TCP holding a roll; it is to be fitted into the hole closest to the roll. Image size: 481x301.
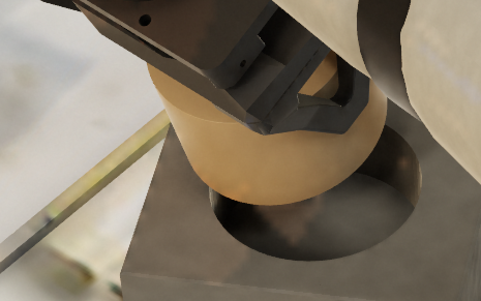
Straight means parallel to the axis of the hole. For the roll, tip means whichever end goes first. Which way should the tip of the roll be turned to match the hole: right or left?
Left

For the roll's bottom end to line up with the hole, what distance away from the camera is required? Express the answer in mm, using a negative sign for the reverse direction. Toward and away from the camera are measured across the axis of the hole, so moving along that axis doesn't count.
-17.7

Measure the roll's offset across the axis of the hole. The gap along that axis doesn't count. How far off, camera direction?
17.7 mm too far from the camera.

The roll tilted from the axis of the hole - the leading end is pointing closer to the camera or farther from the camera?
Farther
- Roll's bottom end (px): (285, 119)
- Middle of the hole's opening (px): (315, 183)
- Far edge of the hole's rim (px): (308, 109)
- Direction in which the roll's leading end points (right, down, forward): [0.22, 0.55, 0.81]
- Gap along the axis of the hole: 13.2 mm
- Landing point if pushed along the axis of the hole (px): (288, 147)
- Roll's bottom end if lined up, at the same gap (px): (312, 155)
